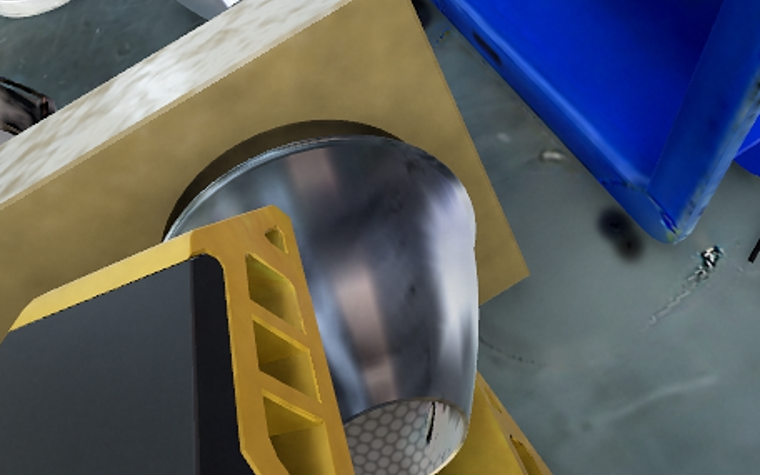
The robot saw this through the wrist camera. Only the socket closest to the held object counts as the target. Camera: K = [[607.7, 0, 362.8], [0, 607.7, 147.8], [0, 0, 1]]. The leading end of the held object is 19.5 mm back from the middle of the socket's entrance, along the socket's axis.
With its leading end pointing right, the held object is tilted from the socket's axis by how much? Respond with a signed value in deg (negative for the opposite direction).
2
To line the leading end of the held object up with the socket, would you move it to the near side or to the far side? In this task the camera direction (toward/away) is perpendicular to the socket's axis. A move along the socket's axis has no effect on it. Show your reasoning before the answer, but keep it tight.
Leading end at (324, 272), socket at (310, 248)
Gap along the axis ≈ 19.5 mm
Pushed straight in, it lands at (305, 223)
Its miss has a component of 24.5 px to the near side
Scale that way ≈ 2.94 px/mm
Offset = 24.5 / 2.94 = 8.3 mm
Answer: far side
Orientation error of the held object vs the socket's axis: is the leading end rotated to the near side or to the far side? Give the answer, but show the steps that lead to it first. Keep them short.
If it were straight, the held object would be seen about 43° from end-on
It's seen about 47° from end-on
Its back end leans 47 - 43 = 4° to the far side, so its leading end points to the near side
Answer: near side
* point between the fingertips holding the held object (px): (361, 297)
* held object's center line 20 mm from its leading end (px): (347, 340)
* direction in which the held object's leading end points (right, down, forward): [-0.29, -0.54, 0.79]
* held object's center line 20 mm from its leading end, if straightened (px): (349, 335)
